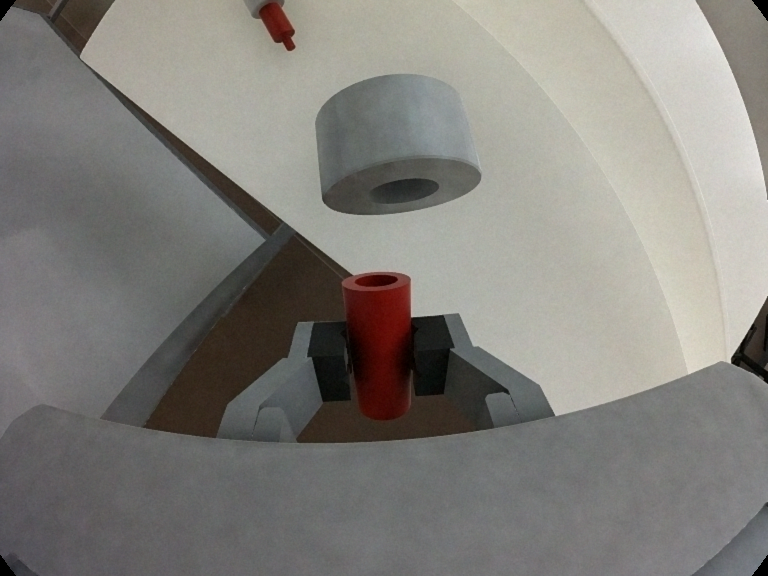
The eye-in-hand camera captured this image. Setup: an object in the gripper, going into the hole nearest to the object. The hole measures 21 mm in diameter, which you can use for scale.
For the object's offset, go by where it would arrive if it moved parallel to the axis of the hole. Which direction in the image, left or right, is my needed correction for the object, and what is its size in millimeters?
Right, 11.2 mm

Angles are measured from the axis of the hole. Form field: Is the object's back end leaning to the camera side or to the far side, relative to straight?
The back end leans 19° to the far side.

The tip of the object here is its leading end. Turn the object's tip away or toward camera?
away

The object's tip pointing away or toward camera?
toward

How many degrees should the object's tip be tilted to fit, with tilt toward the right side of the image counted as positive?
-6°
